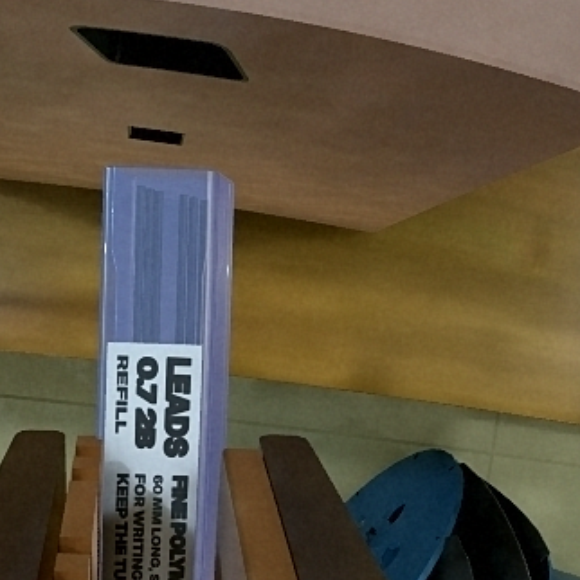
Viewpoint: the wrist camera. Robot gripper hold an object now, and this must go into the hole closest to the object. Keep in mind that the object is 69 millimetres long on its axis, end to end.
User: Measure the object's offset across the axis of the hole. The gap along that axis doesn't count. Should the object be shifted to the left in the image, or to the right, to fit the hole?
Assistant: It should be shifted to the left.
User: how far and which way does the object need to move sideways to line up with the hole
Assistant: 1.9 mm left
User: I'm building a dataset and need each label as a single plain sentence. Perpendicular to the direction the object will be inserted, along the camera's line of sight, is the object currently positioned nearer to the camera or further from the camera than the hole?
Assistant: It is positioned further from the camera.
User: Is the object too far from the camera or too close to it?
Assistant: Too far from the camera, by 2.0 mm.
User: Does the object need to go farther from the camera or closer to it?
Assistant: Closer to the camera, by 2.0 mm.
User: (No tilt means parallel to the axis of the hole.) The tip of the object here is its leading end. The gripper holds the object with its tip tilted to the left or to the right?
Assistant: The tip is tilted to the left.
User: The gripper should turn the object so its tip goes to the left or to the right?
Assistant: So the tip goes to the right.
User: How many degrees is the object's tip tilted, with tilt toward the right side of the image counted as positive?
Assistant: -6.1°
